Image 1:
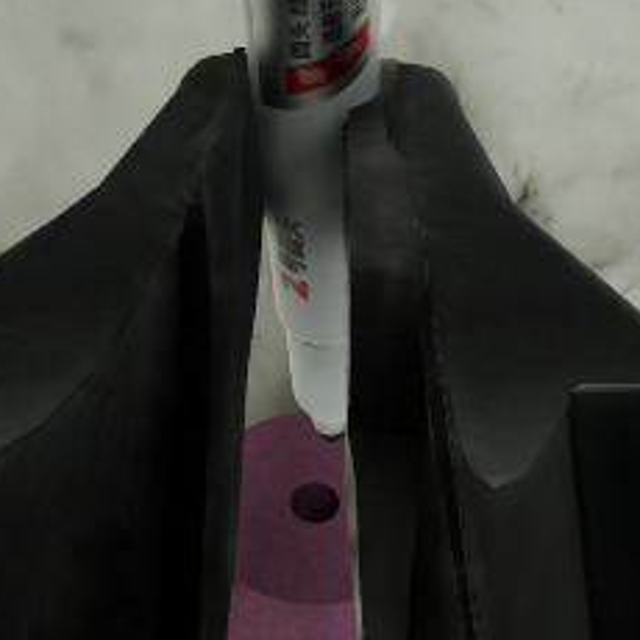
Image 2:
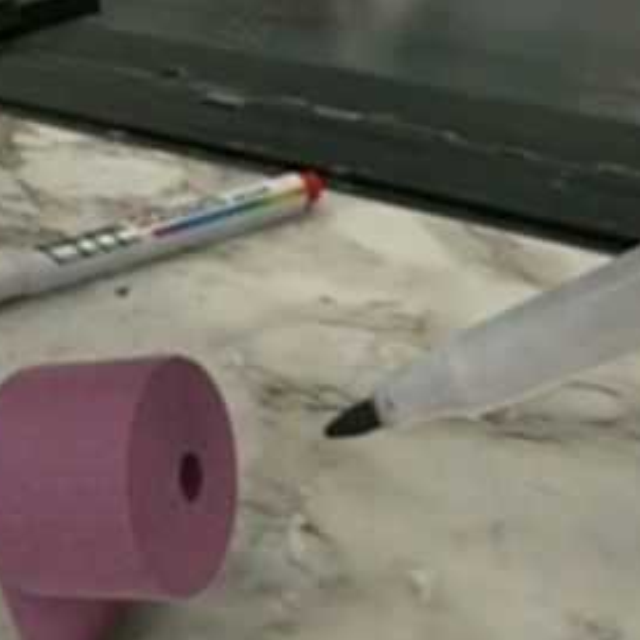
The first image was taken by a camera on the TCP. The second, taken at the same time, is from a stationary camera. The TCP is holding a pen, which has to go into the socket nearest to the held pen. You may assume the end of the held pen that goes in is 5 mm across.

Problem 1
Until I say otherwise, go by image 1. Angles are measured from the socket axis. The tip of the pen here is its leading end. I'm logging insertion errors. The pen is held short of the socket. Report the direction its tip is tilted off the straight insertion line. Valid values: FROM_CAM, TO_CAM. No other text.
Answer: FROM_CAM
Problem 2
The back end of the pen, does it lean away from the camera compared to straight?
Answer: No
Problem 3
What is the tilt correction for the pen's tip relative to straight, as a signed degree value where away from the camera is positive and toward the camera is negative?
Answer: -20°
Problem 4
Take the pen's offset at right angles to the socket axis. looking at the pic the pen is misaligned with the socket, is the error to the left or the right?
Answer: to the right
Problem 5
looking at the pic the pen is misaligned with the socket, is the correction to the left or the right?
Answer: to the left
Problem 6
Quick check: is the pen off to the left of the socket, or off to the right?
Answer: It's off to the right.
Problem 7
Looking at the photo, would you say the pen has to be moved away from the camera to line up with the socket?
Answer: Yes
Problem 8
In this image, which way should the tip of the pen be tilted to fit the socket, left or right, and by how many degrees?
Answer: Left, 4 degrees
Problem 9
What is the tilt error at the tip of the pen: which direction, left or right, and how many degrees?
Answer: Right, 4°
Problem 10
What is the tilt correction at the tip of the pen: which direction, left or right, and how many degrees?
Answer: Left, 4°
